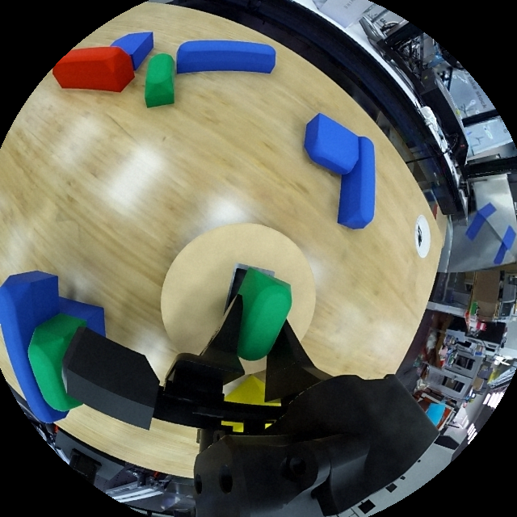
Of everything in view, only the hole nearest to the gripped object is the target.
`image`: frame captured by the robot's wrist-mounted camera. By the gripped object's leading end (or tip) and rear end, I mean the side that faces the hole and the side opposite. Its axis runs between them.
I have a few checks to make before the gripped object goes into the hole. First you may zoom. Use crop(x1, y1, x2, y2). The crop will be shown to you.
crop(170, 220, 310, 360)
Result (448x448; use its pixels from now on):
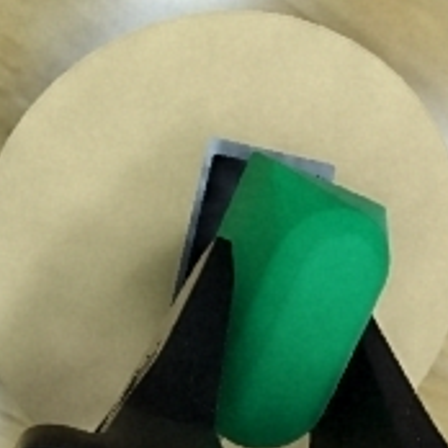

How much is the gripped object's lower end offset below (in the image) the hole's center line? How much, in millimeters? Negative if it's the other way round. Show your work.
Leading end at (258, 283), hole at (244, 281)
Gap along the axis ≈ 8.3 mm
Pushed straight in, it lands at (249, 274)
Its miss has a component of 6.4 px up in the image
Scale that way ≈ 3.42 px/mm
Offset = 6.4 / 3.42 = 1.9 mm
=> -1.9

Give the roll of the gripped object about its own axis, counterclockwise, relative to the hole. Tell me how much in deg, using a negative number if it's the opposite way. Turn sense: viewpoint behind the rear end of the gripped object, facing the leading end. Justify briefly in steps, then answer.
Across its leading end, its midline runs from (212, 385) to (307, 172)
Matched to the hole, that would run from (231, 388) to (288, 165)
So it's rolled about 10° clockwise
=> -10

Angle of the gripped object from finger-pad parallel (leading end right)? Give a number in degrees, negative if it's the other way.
0

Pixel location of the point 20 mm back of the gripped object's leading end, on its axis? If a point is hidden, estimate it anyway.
(280, 310)

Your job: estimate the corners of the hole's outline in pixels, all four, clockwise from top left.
(213, 152), (326, 177), (273, 391), (162, 379)

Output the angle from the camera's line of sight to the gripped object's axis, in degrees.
25

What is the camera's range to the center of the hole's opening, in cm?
17.2 cm

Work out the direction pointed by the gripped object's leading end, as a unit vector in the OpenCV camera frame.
[-0.29, -0.09, 0.95]

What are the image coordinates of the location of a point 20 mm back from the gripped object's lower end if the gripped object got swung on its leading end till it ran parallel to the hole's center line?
(282, 308)
